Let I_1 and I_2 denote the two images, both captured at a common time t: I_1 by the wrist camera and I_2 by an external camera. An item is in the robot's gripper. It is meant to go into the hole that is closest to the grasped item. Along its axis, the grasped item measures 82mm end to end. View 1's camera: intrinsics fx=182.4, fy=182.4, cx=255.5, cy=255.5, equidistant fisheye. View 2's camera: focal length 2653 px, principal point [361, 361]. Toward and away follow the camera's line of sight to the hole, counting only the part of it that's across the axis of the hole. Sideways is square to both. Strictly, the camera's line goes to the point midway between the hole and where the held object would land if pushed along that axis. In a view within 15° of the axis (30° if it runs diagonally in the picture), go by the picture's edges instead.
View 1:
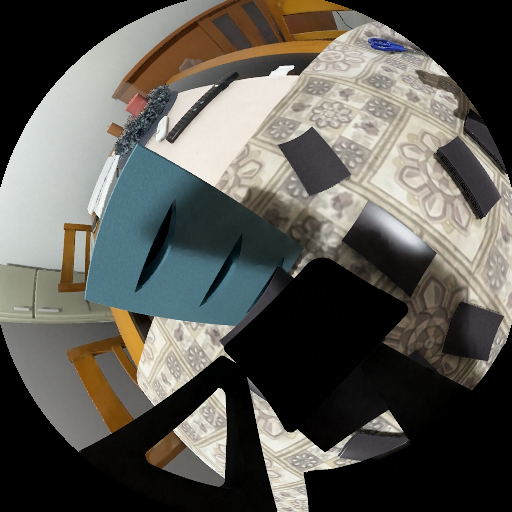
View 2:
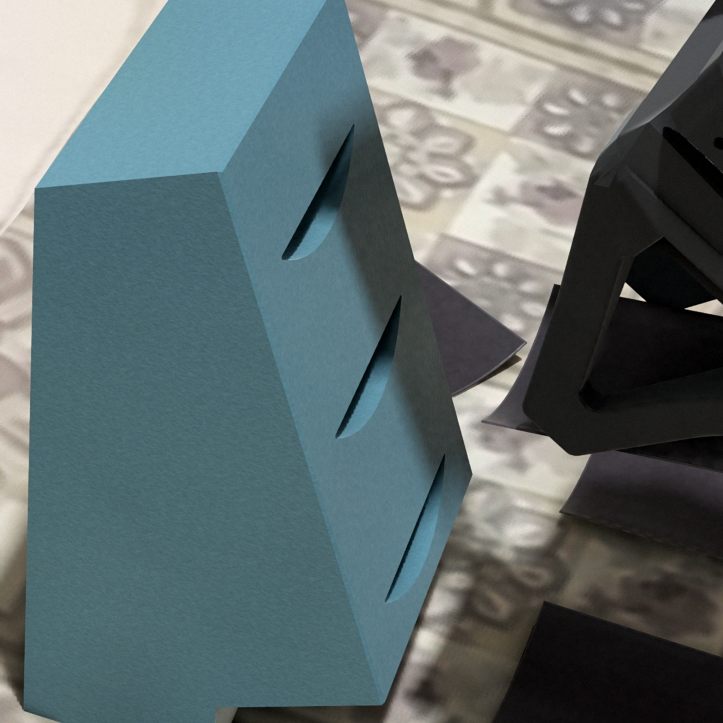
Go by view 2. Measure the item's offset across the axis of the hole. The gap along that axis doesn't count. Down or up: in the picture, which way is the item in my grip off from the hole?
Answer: up

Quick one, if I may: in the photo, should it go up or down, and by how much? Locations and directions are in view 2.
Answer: Down, 1.9 mm

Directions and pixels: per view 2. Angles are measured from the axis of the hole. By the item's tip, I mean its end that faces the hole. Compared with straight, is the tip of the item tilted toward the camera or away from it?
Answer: The tip is tilted 4° toward the camera.

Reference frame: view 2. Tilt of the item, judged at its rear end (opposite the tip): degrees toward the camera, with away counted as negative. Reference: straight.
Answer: -4°

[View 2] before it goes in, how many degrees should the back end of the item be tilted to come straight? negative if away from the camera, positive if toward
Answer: +4°

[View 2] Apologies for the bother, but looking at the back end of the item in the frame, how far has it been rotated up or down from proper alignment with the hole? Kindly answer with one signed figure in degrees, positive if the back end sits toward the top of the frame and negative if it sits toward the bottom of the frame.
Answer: -15°

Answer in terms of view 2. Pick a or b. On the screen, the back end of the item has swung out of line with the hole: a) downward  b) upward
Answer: a

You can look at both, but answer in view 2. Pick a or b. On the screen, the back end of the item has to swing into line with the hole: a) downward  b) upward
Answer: b
